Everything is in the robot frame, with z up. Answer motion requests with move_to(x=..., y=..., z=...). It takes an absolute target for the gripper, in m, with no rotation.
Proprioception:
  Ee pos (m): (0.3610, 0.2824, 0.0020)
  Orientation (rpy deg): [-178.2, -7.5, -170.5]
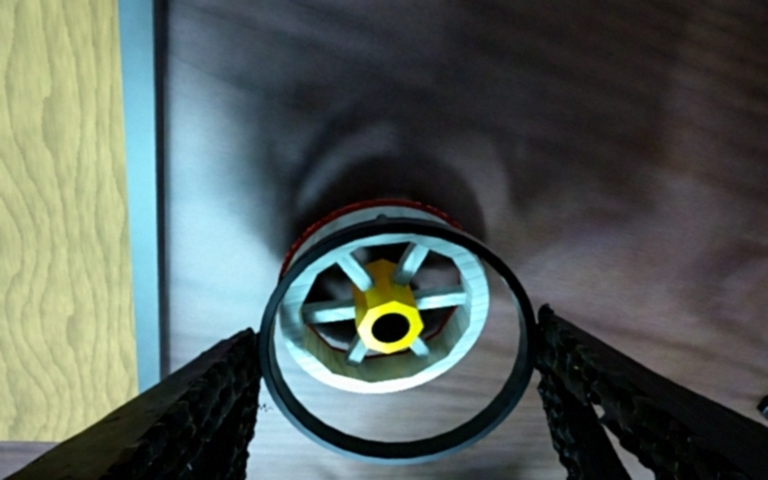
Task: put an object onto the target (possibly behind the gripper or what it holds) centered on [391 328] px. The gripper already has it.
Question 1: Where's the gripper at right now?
(0.3610, 0.2824, 0.0020)
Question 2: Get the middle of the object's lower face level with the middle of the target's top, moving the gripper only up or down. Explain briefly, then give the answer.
Now at (0.3610, 0.2824, 0.0020)
Move by (0.0000, 0.0000, -0.0092)
x: 0.3610 + 0.0000 = 0.3610
y: 0.2824 + 0.0000 = 0.2824
z: 0.0020 - 0.0092 = -0.0072
So: move_to(x=0.3610, y=0.2824, z=-0.0072)
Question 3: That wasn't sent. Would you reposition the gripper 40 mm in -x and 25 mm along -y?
move_to(x=0.3210, y=0.2574, z=0.0020)
